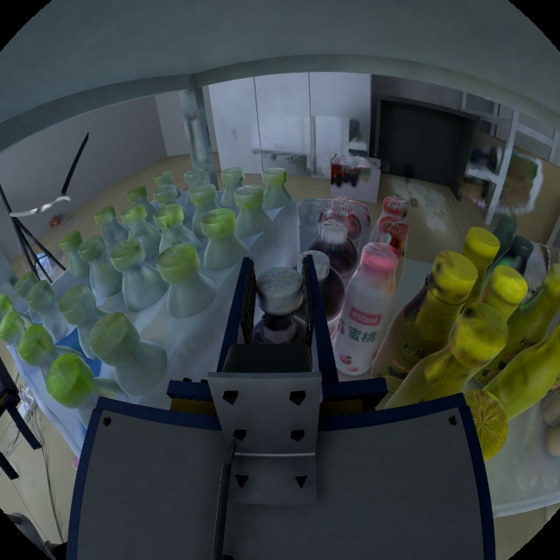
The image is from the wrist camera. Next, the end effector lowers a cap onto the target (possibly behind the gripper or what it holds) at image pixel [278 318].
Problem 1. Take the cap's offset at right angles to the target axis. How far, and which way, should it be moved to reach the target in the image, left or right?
3 mm left
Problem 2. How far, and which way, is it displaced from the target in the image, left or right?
3 mm right
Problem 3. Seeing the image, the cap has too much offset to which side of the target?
The right
